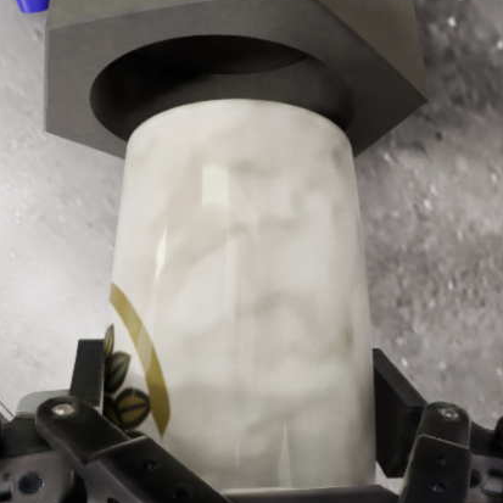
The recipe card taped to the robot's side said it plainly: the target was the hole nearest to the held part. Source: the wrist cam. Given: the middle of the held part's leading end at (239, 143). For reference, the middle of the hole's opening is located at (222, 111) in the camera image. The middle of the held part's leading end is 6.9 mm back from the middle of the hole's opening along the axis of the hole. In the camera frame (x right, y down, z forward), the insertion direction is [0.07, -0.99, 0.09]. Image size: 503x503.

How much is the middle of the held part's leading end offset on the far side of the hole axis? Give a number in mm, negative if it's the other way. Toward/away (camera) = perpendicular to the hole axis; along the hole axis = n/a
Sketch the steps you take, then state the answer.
Leading end at (239, 143), hole at (222, 111)
Gap along the axis ≈ 6.9 mm
Pushed straight in, it lands at (239, 123)
Its miss has a component of 11.6 px away from the camera
Scale that way ≈ 1.57 px/mm
Offset = 11.6 / 1.57 = 7.4 mm
Final answer: 7.4
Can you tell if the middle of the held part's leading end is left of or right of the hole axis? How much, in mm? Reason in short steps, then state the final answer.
Leading end at (239, 143), hole at (222, 111)
Gap along the axis ≈ 6.9 mm
Pushed straight in, it lands at (239, 123)
Its miss has a component of 17.1 px right
Scale that way ≈ 3.41 px/mm
Offset = 17.1 / 3.41 = 5.0 mm
Final answer: right, 5.0 mm
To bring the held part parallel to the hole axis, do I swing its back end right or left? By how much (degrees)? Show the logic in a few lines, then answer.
Leading end at (239, 143)
50 mm back along its center line: (238, 311)
If it were straight, that would be at (234, 309)
The difference has a component of 5.0 px right
At about 3.6 px/mm, that's 5.0 / 3.6 = 1.4 mm
Its back end leans asin(1.4 / 50) = 2° that way, so its leading end points left
Final answer: left, 2°
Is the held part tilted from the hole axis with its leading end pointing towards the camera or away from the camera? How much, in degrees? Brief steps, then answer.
If it were straight, the held part would be seen about 64° from end-on
It's seen about 68° from end-on
Its back end leans 68 - 64 = 4° away from the camera, so its leading end points towards the camera
Final answer: towards, 4°
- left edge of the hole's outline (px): (92, 111)
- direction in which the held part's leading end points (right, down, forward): [0.03, -1.00, 0.03]
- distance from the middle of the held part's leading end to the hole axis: 8.9 mm
